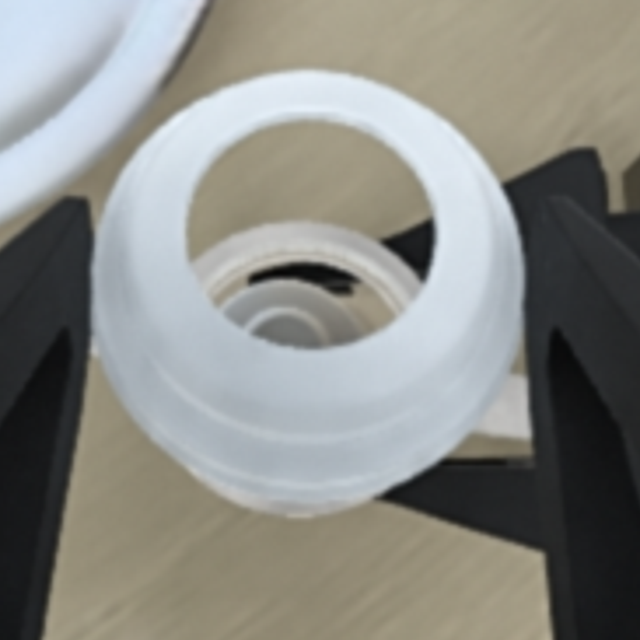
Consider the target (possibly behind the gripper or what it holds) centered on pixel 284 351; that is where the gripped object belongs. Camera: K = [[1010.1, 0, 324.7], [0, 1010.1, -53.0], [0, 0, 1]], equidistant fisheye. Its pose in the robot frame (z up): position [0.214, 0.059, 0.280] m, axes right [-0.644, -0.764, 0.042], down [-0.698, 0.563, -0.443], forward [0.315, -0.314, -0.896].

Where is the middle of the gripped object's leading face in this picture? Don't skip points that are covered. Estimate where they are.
(307, 289)
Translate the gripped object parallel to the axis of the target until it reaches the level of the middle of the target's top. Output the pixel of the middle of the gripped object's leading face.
(305, 298)
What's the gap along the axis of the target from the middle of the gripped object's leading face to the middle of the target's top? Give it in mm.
Unclear from nearly end-on: roughly 4 to 18 mm. A side view would help.
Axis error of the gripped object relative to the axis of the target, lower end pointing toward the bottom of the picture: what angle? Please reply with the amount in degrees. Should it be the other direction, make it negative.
8.5
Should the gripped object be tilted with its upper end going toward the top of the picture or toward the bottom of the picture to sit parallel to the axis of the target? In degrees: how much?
down, 8.5°
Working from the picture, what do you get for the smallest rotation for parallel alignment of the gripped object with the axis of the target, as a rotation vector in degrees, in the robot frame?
[-5, -7, 0]
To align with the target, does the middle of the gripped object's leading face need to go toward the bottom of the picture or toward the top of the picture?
down
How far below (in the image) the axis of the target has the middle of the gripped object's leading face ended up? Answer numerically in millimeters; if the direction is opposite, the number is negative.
-7
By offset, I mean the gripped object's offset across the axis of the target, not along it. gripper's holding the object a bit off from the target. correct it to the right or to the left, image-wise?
to the left
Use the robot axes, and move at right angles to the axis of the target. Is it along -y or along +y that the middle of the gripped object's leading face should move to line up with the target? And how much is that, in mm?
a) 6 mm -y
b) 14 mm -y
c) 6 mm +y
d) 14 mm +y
c
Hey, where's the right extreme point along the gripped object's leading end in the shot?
(519, 285)
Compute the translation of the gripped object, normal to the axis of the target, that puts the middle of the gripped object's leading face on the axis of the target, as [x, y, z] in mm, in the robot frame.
[-3.7, 6.4, 0.0]
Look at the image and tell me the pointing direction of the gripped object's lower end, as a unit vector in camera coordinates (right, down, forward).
[-0.04, 0.57, 0.82]
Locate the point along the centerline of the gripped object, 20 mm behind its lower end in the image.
(311, 237)
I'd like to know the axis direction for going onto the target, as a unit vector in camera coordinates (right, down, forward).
[-0.04, 0.44, 0.90]
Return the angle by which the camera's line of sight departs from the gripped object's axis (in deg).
15.4°
